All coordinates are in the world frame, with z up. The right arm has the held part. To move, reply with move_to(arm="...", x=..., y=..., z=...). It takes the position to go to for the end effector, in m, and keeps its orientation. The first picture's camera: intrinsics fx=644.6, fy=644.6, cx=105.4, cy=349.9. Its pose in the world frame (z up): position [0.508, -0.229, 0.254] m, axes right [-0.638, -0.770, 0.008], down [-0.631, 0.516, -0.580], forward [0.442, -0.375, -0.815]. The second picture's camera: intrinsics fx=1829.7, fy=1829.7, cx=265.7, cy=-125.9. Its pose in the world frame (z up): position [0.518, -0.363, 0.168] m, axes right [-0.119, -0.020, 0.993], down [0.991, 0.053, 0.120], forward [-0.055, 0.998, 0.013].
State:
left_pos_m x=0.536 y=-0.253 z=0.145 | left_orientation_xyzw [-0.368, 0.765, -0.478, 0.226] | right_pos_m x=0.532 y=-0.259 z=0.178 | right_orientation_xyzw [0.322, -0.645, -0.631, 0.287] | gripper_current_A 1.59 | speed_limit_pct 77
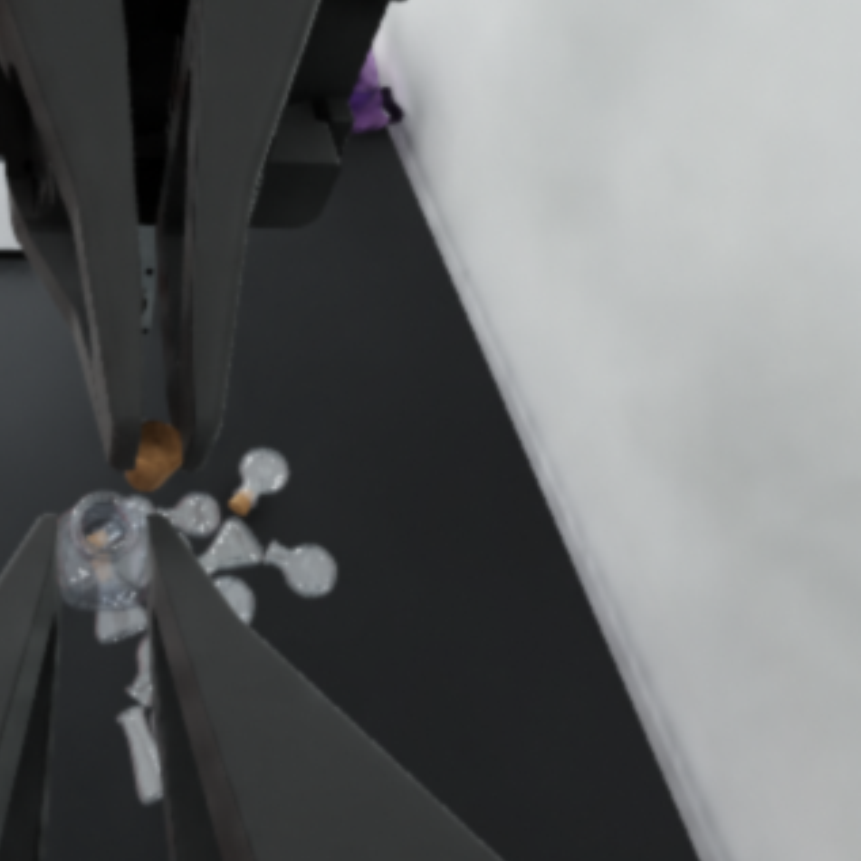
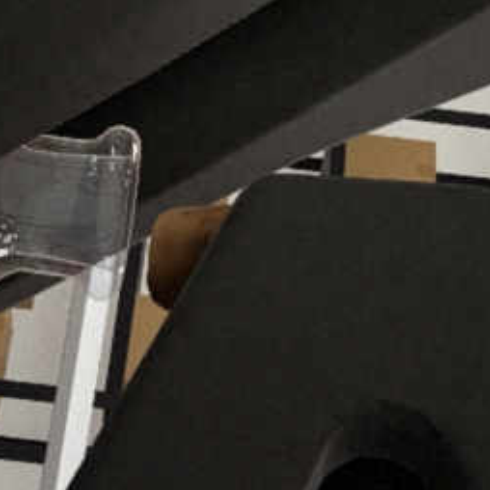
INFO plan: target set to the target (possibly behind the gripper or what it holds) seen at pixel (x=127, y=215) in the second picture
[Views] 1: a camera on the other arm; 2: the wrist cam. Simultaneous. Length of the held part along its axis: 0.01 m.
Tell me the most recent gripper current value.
1.59 A
